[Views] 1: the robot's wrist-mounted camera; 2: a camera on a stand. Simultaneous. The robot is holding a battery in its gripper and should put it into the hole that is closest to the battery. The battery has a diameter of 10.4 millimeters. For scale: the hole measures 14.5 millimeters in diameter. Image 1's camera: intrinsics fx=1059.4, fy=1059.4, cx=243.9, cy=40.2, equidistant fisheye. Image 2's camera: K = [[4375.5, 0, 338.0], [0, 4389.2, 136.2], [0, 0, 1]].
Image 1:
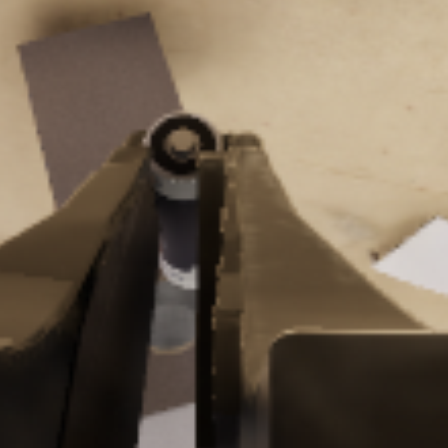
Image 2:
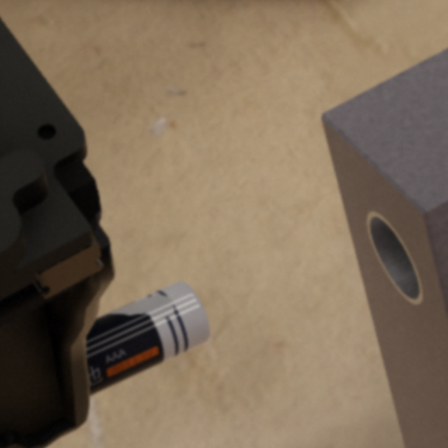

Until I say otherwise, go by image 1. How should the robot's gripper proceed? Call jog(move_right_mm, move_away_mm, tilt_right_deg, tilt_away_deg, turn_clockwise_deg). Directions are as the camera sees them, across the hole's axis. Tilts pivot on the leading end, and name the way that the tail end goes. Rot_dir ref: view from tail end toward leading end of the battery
jog(-5.6, 4.9, 0, 5, 0)
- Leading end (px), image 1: (192, 260)
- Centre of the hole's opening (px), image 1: (167, 314)
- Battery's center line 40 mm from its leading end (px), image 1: (183, 152)
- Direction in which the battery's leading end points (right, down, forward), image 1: [-0.01, 0.54, 0.84]
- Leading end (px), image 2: (195, 310)
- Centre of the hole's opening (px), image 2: (394, 258)
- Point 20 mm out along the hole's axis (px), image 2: (286, 316)
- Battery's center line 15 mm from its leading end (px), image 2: (111, 348)
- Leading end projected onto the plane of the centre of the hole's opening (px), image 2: (372, 215)
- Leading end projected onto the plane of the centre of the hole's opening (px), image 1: (198, 334)
